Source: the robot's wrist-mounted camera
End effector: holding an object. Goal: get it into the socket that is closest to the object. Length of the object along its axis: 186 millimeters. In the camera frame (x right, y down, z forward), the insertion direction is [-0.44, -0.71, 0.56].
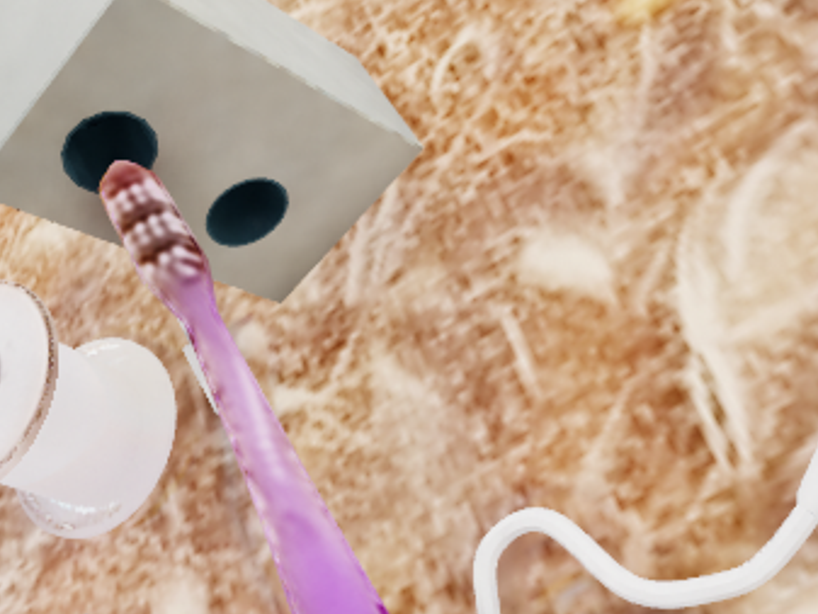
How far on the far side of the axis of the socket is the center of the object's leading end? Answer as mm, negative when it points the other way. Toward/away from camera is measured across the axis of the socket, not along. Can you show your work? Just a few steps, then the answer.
Leading end at [122, 172], socket at [110, 154]
Gap along the axis ≈ 3.1 mm
Pushed straight in, it lands at [117, 162]
Its miss has a component of 10.5 px to the far side
Scale that way ≈ 3.85 px/mm
Offset = 10.5 / 3.85 = 2.7 mm
=> +2.7
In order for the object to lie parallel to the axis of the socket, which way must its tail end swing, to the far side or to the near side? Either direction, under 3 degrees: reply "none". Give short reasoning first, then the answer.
Leading end at [122, 172]
50 mm back along its center line: [222, 371]
If it were straight, that would be at [217, 355]
The difference has a component of 18.1 px to the far side
At about 3.43 px/mm, that's 18.1 / 3.43 = 5.3 mm
Its tail end leans asin(5.3 / 50) = 6° that way, so its leading end points to the near side
=> near side
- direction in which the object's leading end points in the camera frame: [-0.44, -0.77, 0.47]
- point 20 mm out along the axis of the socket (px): [144, 221]
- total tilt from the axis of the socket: 6 degrees
